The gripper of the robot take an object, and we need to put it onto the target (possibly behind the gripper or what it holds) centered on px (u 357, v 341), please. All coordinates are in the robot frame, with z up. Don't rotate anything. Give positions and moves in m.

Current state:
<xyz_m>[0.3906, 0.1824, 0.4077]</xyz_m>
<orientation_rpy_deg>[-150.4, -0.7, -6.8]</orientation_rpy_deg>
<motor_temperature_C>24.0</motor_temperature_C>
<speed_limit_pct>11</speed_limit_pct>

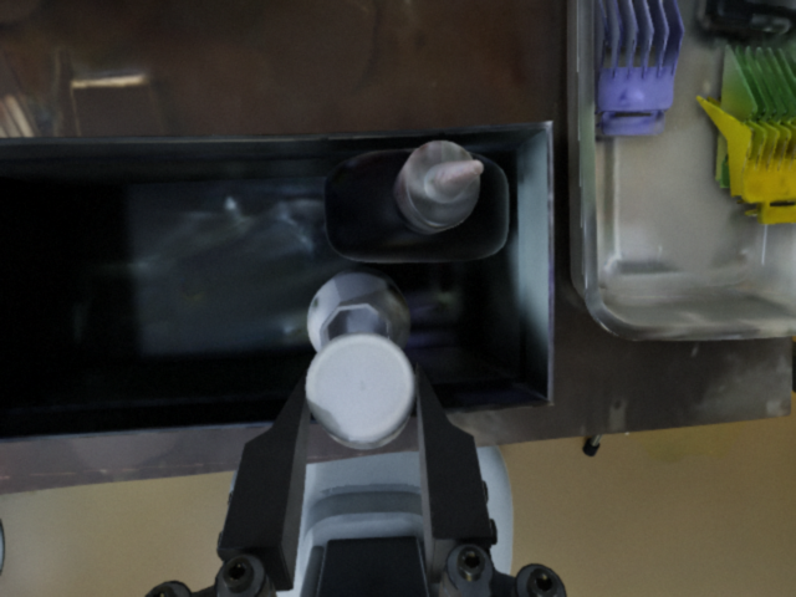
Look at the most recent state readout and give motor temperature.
24.0 C
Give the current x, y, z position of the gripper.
[0.3906, 0.1824, 0.4077]
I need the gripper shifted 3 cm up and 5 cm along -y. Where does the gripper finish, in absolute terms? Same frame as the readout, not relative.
[0.3906, 0.1324, 0.4377]
